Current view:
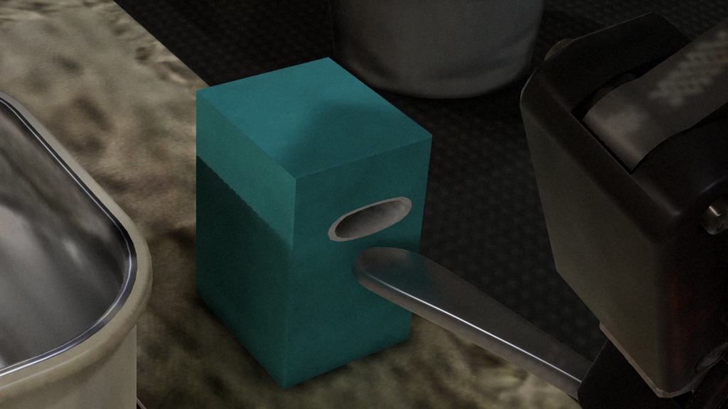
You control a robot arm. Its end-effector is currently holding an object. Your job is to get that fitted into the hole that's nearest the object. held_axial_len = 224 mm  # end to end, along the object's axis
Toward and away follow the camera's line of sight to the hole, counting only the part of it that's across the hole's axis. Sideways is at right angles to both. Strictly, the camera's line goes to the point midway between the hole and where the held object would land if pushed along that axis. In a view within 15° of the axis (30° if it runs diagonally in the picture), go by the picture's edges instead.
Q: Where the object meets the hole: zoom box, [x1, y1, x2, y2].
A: [250, 99, 560, 409]
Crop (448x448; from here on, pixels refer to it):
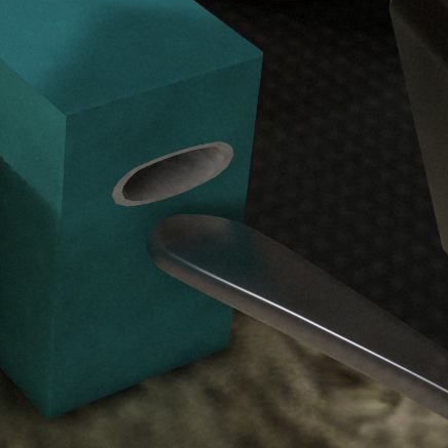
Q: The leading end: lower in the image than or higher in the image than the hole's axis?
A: lower
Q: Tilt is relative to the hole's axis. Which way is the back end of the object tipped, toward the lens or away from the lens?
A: Toward the lens
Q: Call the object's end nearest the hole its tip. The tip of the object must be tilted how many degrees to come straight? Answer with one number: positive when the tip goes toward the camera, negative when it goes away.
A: +9°
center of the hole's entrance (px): (174, 174)
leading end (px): (165, 225)
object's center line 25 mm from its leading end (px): (254, 278)
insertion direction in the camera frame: [-0.57, -0.49, 0.66]
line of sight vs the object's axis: 42 deg
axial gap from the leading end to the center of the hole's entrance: 4.8 mm
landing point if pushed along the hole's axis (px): (149, 211)
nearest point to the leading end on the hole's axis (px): (190, 188)
